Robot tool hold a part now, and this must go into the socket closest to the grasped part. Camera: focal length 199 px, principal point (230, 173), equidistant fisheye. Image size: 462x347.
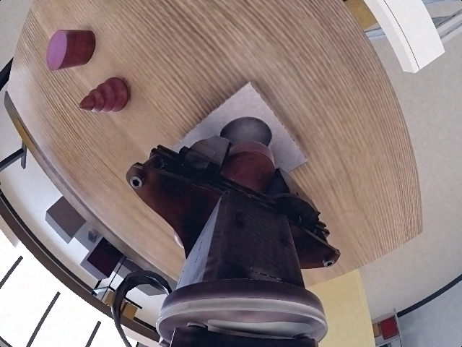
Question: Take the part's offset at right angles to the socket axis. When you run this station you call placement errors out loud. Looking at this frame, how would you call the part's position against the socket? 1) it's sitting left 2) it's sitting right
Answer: 2
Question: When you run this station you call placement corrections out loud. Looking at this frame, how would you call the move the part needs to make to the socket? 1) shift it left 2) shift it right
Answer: 1
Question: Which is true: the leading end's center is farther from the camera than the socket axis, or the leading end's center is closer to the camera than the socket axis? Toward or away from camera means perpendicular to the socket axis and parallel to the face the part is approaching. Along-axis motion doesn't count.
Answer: Farther
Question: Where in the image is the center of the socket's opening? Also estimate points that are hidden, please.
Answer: (243, 142)
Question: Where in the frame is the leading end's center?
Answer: (246, 164)
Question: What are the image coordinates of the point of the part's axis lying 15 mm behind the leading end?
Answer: (245, 175)
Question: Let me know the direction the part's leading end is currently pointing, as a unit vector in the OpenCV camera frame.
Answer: [0.13, -0.51, 0.85]
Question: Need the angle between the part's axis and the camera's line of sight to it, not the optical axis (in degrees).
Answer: 28.2°
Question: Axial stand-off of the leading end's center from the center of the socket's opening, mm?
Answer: 6.7 mm
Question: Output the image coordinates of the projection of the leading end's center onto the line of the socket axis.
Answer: (242, 146)
